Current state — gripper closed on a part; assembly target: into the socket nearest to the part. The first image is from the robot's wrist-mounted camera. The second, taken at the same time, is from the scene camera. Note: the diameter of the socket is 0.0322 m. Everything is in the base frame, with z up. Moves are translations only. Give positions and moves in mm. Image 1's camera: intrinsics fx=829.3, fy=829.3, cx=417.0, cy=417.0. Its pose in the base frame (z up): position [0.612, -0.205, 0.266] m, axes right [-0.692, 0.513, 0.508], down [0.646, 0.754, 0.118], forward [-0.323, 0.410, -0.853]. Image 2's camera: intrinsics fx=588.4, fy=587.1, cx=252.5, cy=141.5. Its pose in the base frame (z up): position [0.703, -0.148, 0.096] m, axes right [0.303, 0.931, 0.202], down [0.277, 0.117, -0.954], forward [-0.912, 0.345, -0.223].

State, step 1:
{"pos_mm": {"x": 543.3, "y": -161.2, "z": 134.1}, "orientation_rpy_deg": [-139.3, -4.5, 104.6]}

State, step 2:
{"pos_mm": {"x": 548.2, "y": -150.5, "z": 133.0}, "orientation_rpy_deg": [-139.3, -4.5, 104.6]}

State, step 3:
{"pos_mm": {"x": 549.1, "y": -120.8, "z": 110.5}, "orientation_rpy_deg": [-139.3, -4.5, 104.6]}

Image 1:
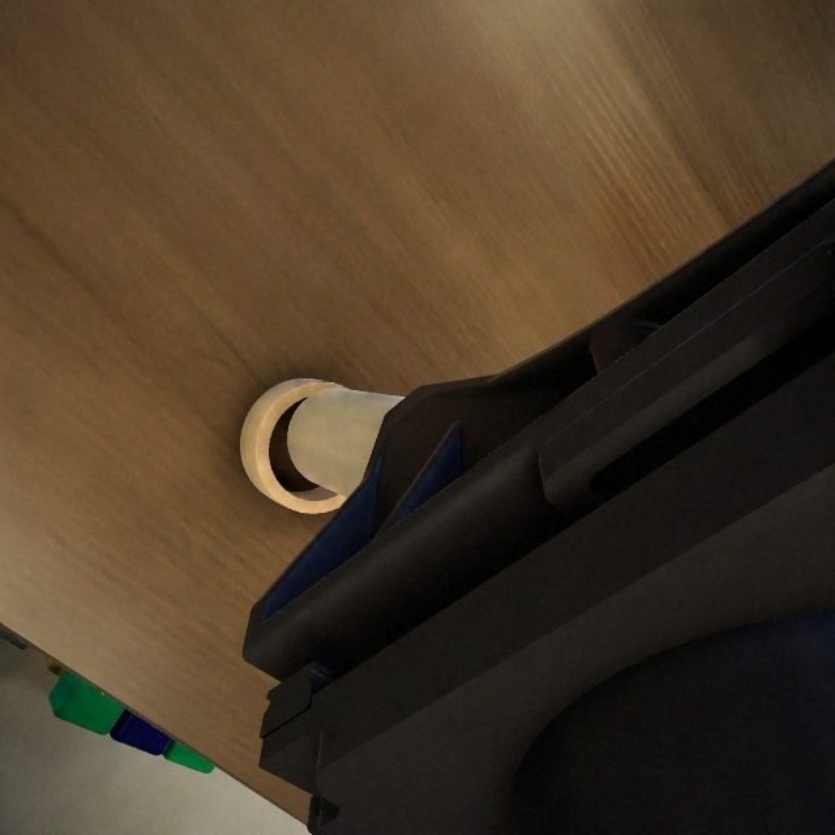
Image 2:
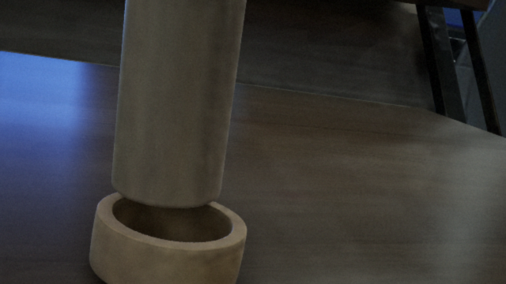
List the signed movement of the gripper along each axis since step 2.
{"x": 0.9, "y": 29.7, "z": -22.5}
